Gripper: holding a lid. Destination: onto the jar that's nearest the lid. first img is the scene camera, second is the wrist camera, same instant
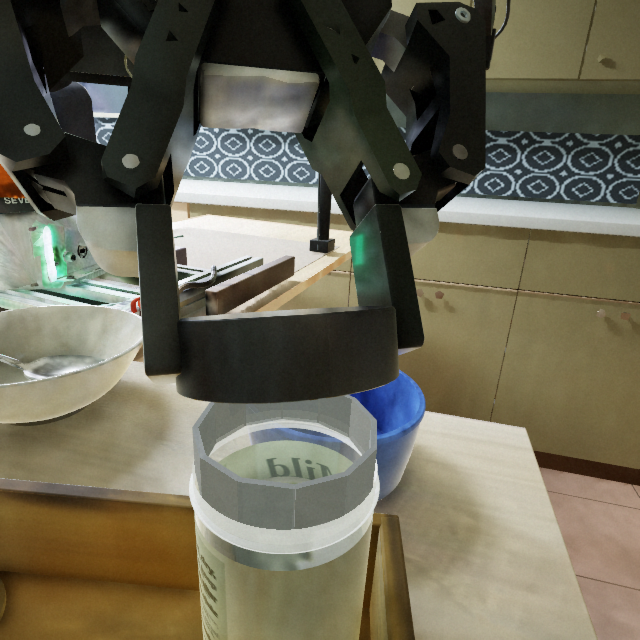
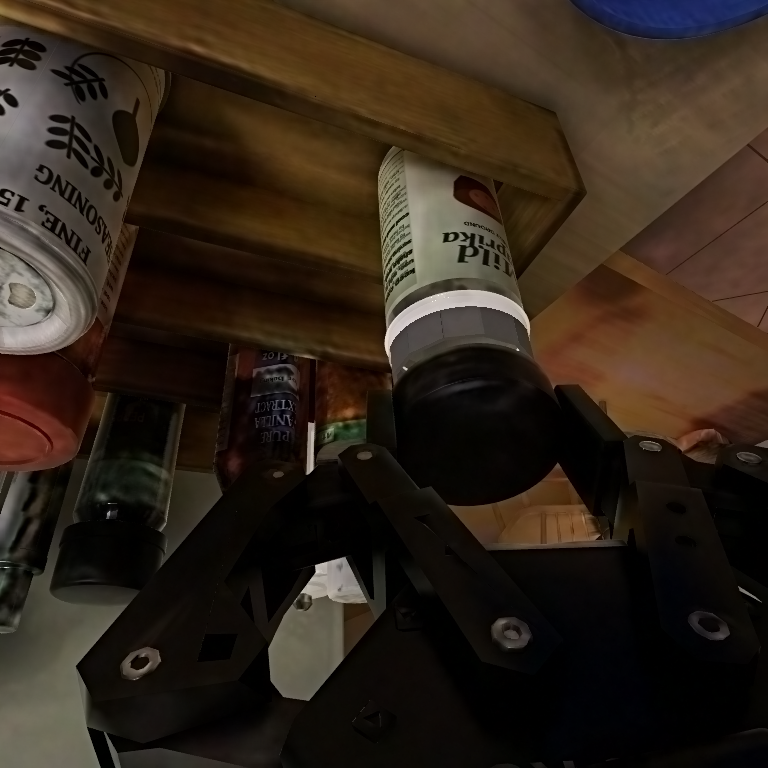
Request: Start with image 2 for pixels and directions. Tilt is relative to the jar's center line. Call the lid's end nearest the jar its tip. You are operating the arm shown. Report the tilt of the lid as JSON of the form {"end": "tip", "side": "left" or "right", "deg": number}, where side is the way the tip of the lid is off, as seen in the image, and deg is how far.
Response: {"end": "tip", "side": "left", "deg": 3}
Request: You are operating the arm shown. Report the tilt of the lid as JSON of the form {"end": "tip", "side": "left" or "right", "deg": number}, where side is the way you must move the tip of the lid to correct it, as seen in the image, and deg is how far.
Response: {"end": "tip", "side": "right", "deg": 3}
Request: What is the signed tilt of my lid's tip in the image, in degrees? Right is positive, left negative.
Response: -3°
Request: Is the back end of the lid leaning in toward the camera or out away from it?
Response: toward
